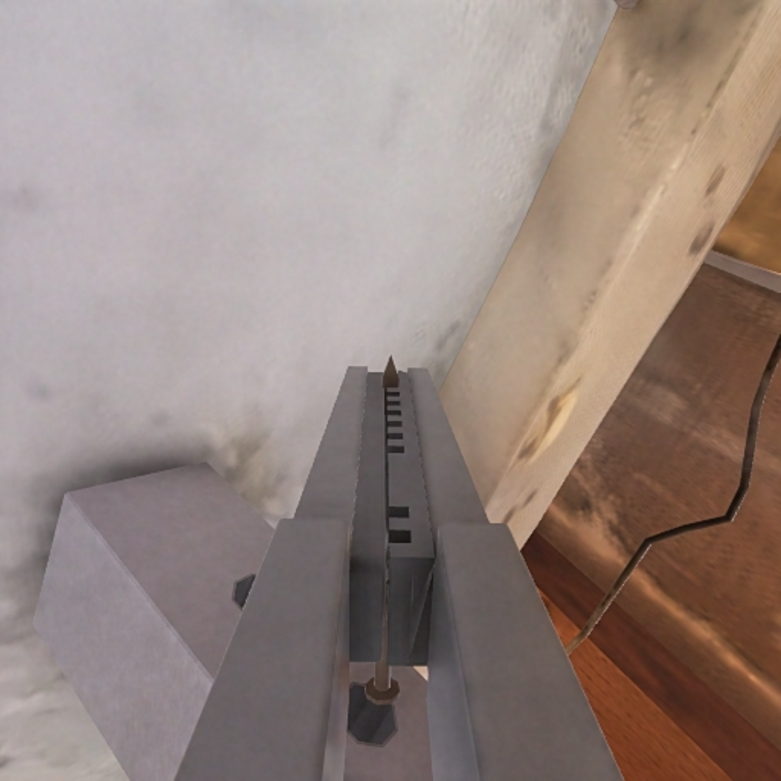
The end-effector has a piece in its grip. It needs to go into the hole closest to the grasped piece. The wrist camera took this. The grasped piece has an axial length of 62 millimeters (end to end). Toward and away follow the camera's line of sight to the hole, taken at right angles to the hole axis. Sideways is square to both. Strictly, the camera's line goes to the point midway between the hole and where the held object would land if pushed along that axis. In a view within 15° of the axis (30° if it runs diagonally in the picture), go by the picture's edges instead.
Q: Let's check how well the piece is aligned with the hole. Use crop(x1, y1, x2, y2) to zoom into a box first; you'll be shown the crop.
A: crop(220, 481, 520, 781)
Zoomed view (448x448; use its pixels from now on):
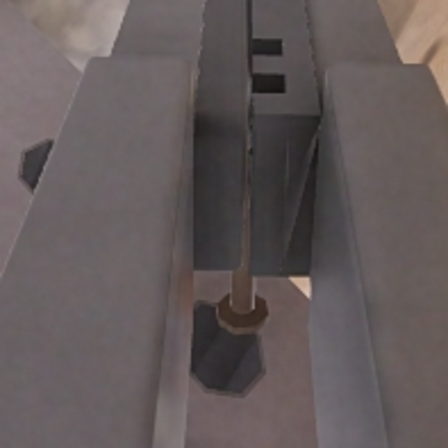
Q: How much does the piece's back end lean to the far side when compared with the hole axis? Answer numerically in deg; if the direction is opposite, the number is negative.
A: +2
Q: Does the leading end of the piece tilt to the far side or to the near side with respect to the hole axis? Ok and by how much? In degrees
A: 2° to the near side
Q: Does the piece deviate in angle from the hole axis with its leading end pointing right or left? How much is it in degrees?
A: 25° right
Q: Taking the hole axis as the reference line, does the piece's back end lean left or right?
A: Left
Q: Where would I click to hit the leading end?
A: (242, 315)
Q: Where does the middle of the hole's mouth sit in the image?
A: (220, 346)
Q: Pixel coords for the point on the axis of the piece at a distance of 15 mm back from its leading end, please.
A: (245, 203)
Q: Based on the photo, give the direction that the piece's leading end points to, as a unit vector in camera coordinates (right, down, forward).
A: [-0.03, 0.99, 0.17]
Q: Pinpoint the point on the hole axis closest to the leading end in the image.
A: (239, 314)
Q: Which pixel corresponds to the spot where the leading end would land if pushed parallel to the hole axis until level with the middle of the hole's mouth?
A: (223, 347)
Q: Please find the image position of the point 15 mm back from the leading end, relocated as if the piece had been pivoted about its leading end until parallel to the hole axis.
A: (293, 230)
